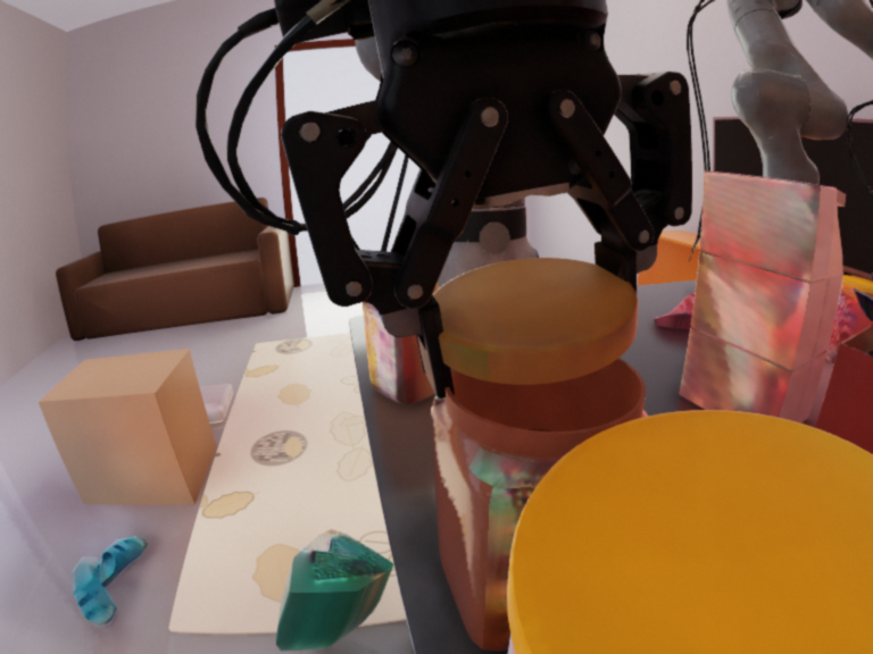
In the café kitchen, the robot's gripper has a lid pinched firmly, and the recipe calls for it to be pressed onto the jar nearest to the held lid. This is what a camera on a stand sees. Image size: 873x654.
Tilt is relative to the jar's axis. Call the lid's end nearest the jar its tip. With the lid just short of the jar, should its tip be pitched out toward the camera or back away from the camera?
Out toward the camera

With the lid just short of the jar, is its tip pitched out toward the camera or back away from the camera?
Back away from the camera

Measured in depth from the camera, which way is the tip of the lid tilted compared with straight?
Away from the camera

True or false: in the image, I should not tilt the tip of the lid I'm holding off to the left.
False

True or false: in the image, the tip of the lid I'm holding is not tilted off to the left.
True

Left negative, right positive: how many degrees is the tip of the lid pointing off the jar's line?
5°

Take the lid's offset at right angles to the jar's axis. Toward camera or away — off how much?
13.0 mm away from the camera.

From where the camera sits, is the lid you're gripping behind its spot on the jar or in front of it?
Behind

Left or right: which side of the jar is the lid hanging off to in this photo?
left
